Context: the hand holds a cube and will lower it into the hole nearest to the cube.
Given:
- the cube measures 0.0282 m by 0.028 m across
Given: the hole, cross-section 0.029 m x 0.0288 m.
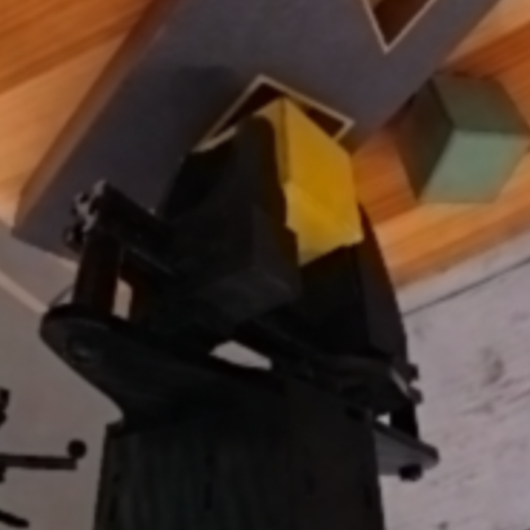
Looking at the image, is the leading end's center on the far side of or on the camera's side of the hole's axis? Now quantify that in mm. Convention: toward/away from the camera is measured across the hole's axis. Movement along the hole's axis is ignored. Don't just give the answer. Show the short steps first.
Leading end at (274, 150), hole at (273, 138)
Gap along the axis ≈ 8.2 mm
Pushed straight in, it lands at (271, 129)
Its miss has a component of 8.5 px towards the camera
Scale that way ≈ 2.68 px/mm
Offset = 8.5 / 2.68 = 3.2 mm
=> camera's side, 3.2 mm
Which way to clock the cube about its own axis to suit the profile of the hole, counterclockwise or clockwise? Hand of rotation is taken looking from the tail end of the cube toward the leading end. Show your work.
Across its leading end, its midline runs from (234, 174) to (317, 123)
Matched to the hole, that would run from (243, 180) to (308, 117)
So it's rolled about 14° clockwise
=> counterclockwise
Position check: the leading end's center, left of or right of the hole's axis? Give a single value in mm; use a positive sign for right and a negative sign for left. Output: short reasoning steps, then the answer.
Leading end at (274, 150), hole at (273, 138)
Gap along the axis ≈ 8.2 mm
Pushed straight in, it lands at (271, 129)
Its miss has a component of 0.9 px left
Scale that way ≈ 3.7 px/mm
Offset = 0.9 / 3.7 = 0.2 mm
=> -0.2
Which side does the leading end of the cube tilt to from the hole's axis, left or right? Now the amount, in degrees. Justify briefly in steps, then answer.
Leading end at (274, 150)
10 mm back along its center line: (276, 178)
If it were straight, that would be at (279, 178)
The difference has a component of 3.3 px left
At about 4.05 px/mm, that's 3.3 / 4.05 = 0.8 mm
Its tail end leans asin(0.8 / 10) = 5° that way, so its leading end points right
=> right, 5°
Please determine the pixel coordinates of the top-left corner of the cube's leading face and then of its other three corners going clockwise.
(198, 146), (281, 92), (349, 152), (268, 200)
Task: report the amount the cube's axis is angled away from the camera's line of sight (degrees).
44°
